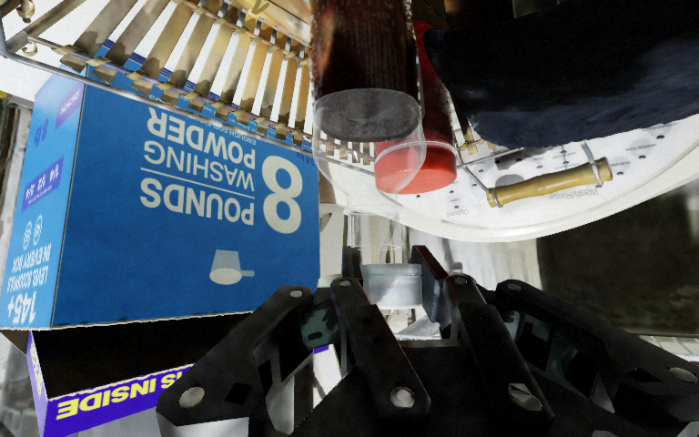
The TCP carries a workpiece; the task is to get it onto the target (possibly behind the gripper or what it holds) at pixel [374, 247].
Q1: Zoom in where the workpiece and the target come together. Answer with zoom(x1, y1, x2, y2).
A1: zoom(310, 160, 470, 320)
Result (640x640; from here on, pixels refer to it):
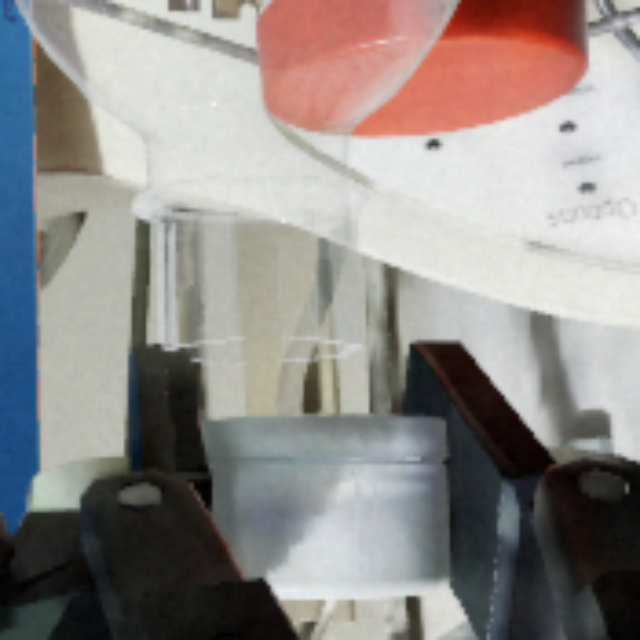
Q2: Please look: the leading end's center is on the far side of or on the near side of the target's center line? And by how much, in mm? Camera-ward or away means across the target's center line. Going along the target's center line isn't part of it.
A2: Unclear from this view: probably between 20.0 mm to the near side and 4.0 mm to the near side. A closer look or another angle would help.
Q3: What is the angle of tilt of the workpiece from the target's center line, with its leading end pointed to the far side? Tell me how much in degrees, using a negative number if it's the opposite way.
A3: -1
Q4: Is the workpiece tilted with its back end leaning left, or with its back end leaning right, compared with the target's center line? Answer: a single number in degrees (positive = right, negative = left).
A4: -1
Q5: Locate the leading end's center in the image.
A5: x=313, y=422
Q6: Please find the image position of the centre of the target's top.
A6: x=258, y=351
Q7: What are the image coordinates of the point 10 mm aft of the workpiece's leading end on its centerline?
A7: x=316, y=507
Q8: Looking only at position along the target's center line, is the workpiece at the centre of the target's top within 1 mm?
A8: no
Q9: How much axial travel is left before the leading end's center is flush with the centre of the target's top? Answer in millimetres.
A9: 9.6 mm
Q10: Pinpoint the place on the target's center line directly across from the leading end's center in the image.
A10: x=260, y=427
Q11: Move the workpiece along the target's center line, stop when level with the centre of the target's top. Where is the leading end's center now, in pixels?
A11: x=310, y=342
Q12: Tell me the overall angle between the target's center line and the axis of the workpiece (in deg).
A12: 1
